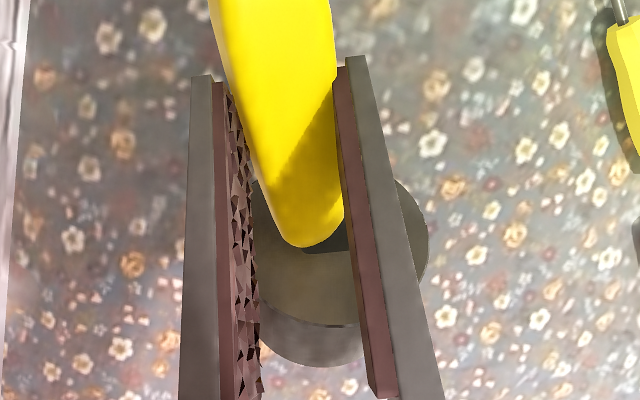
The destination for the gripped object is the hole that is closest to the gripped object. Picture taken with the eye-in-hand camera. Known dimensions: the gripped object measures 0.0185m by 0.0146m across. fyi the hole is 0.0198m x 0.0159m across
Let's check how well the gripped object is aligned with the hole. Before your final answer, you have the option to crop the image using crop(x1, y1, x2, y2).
crop(190, 0, 570, 380)
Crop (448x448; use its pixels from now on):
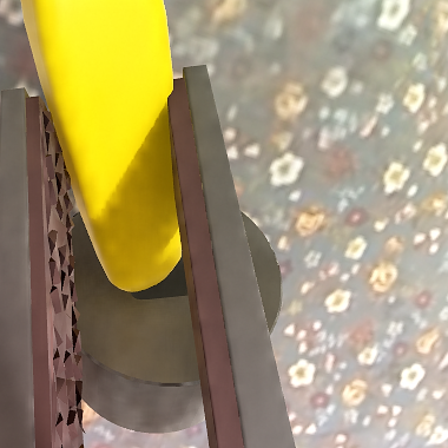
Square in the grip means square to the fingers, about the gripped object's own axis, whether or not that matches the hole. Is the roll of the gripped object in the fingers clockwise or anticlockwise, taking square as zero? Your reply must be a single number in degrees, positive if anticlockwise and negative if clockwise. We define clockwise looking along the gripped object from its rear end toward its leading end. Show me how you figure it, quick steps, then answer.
Across its leading end, its midline runs from (114, 282) to (168, 259)
Square in the fingers, that would run from (112, 274) to (171, 267)
So it's rolled about 20° anticlockwise
Final answer: 20
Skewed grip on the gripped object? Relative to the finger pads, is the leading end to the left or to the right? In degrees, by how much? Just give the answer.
0°
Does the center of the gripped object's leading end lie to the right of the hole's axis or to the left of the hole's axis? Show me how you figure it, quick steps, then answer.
Leading end at (141, 270), hole at (166, 269)
Gap along the axis ≈ 6.9 mm
Pushed straight in, it lands at (140, 285)
Its miss has a component of 23.8 px to the left
Scale that way ≈ 4.06 px/mm
Offset = 23.8 / 4.06 = 5.9 mm
Final answer: left
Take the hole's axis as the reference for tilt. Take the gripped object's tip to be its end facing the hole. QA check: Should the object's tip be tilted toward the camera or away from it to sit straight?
The tip should be tilted 2° away from the camera.
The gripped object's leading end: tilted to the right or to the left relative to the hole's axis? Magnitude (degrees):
right, 9°
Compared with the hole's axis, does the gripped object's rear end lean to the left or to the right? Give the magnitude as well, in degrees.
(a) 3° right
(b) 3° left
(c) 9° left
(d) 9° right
c
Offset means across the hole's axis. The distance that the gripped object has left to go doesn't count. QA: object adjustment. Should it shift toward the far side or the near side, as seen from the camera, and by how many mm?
Far side, 5.8 mm
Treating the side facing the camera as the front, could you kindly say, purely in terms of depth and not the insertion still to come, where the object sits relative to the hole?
In front of it
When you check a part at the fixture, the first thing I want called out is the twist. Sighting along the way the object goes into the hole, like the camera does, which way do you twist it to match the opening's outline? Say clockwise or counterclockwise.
clockwise
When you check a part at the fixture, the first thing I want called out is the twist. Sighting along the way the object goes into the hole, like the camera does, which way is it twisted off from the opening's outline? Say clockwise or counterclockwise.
counterclockwise
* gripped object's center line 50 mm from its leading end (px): (106, 81)
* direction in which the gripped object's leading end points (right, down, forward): [0.09, 0.63, 0.77]
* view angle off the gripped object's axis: 35°
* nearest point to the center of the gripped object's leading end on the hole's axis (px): (169, 253)
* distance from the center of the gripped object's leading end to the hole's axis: 8.2 mm
